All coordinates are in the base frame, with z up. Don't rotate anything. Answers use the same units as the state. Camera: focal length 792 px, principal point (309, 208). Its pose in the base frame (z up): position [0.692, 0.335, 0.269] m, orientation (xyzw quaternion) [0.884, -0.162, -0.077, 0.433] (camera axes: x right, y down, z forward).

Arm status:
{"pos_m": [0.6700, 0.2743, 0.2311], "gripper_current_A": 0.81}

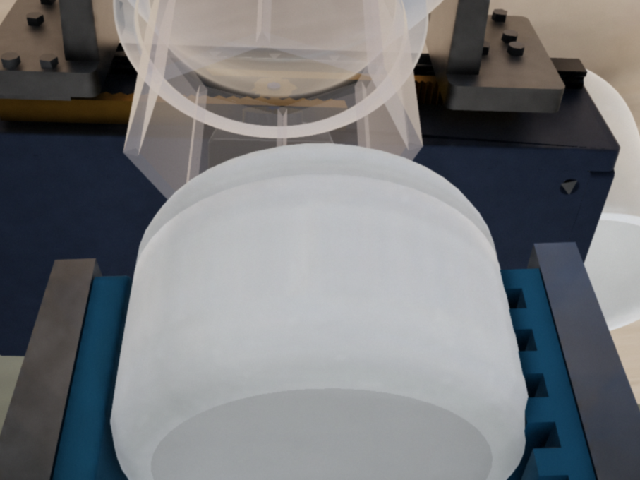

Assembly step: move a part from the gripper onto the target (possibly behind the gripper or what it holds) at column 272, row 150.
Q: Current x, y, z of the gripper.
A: [0.6700, 0.2743, 0.2311]
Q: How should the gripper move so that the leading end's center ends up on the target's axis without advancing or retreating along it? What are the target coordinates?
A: [0.6690, 0.2832, 0.2311]
